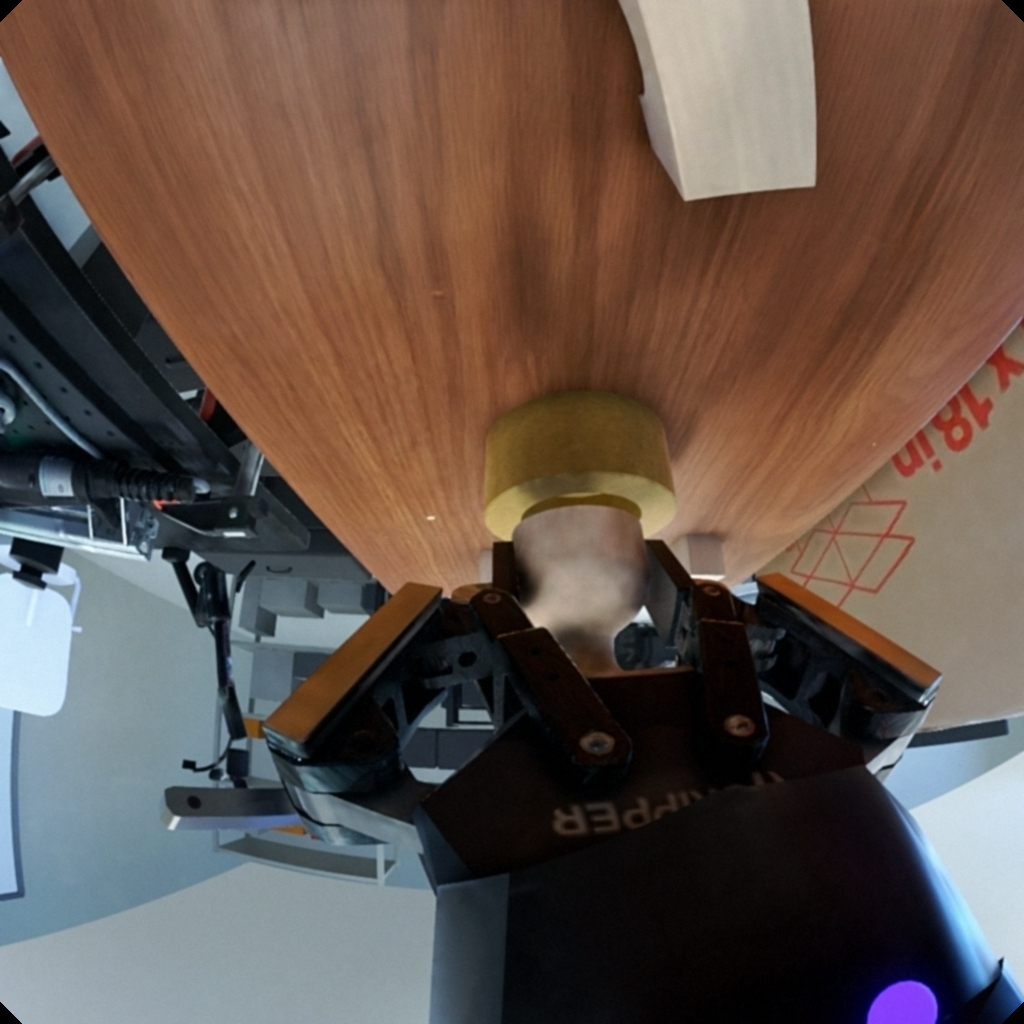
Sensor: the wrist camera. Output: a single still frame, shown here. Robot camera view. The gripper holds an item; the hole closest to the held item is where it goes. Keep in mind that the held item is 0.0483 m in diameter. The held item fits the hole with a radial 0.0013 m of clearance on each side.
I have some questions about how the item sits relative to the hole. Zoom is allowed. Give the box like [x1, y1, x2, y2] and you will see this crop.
[400, 280, 780, 660]
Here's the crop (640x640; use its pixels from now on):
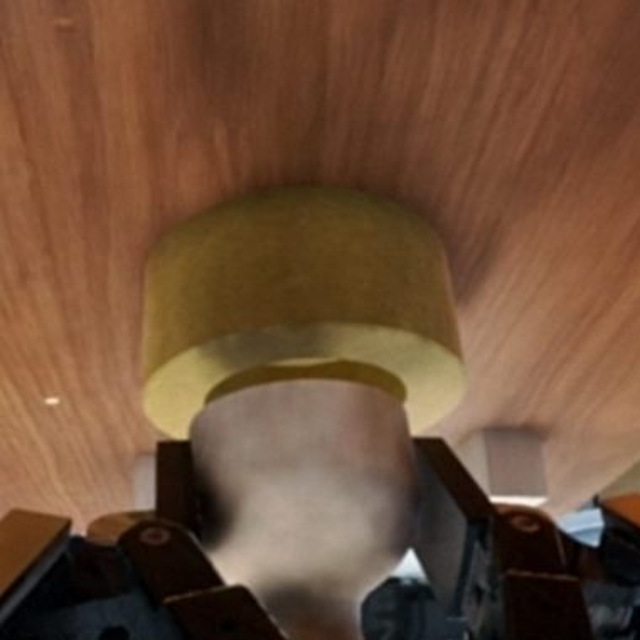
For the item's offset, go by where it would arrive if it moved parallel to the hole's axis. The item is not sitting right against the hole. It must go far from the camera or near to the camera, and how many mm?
Far from the camera, by 27.7 mm.
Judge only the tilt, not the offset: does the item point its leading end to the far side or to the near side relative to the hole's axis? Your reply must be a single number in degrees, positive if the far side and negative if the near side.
1
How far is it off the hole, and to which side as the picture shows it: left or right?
2.0 mm to the left
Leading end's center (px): (298, 427)
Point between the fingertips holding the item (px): (296, 476)
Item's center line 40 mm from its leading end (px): (309, 617)
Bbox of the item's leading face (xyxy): [188, 377, 407, 466]
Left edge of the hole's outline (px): (203, 411)
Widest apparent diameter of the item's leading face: 219 px
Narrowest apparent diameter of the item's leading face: 88 px
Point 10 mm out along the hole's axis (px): (308, 442)
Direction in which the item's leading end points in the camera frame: [-0.01, -0.90, 0.44]
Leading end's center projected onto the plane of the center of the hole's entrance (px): (293, 354)
